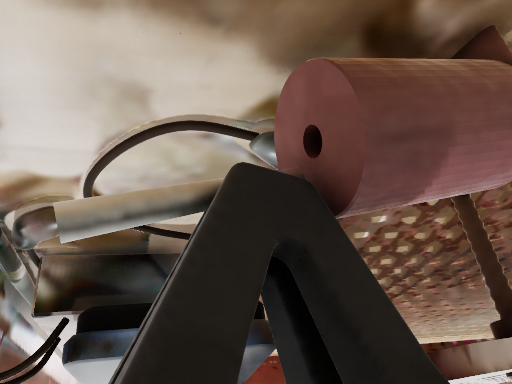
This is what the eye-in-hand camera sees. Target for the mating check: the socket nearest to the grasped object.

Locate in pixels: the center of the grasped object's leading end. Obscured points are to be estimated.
[298, 178]

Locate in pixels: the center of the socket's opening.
[312, 141]

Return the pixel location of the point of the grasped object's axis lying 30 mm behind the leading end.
[127, 210]

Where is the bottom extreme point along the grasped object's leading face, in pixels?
[300, 190]

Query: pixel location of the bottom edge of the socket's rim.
[314, 158]

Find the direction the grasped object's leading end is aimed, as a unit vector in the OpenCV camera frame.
[0.89, -0.17, 0.43]

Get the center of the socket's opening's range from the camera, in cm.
7.4 cm

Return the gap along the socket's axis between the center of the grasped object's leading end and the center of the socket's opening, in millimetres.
2.1 mm

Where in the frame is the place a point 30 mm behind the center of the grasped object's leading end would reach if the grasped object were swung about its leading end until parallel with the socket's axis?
[126, 201]

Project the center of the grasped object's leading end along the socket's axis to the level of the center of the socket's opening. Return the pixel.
[308, 177]

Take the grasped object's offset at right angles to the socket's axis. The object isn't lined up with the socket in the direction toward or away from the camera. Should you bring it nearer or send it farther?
Nearer

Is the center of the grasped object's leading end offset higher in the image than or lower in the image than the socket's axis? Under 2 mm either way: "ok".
Lower

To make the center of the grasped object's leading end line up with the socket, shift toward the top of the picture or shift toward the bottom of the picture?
Up
